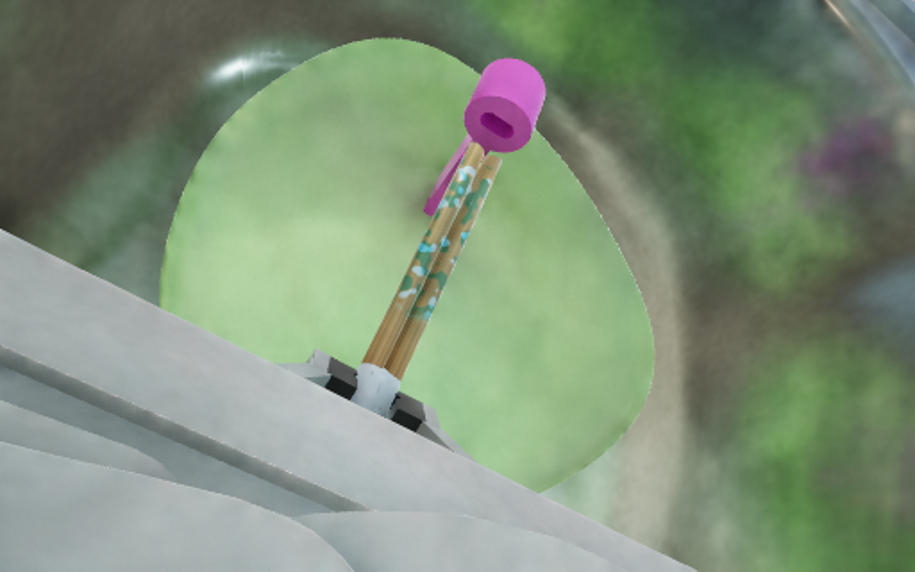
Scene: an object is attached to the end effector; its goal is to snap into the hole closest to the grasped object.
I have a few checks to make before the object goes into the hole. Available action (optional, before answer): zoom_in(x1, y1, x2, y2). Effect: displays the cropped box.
zoom_in(380, 50, 580, 250)
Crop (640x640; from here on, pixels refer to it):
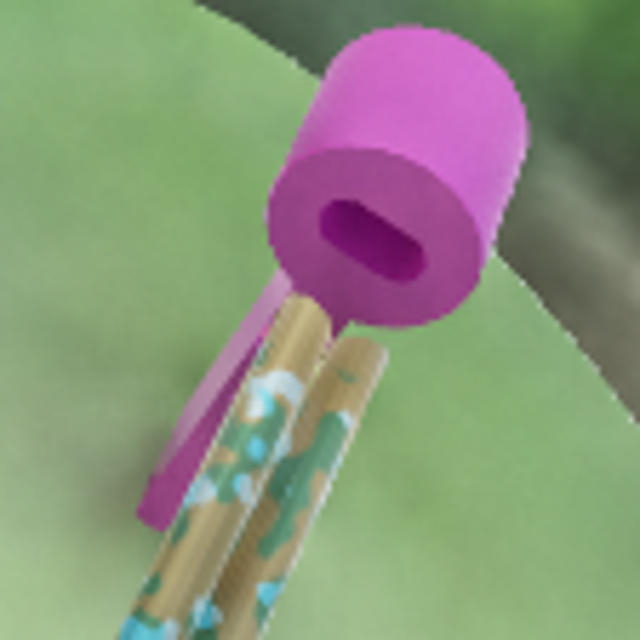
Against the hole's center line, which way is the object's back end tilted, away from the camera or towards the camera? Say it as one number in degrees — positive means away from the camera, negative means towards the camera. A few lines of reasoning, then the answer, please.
Leading end at x=337, y=326
30 mm back along its center line: x=238, y=534
If it were straight, that would be at x=258, y=516
The difference has a component of 27.9 px away from the camera
At about 5.86 px/mm, that's 27.9 / 5.86 = 4.8 mm
Its back end leans asin(4.8 / 30) = 9° that way, so its leading end points towards the camera
Answer: +9
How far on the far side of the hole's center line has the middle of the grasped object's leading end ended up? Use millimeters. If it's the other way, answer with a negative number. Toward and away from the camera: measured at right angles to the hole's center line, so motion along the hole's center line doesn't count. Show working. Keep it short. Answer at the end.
Leading end at x=337, y=326, hole at x=372, y=241
Gap along the axis ≈ 22.3 mm
Pushed straight in, it lands at x=389, y=203
Its miss has a component of 41.9 px towards the camera
Scale that way ≈ 6.39 px/mm
Offset = 41.9 / 6.39 = 6.6 mm
Answer: -6.6
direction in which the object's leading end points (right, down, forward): [0.38, -0.84, 0.38]
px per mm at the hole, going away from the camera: 6.2
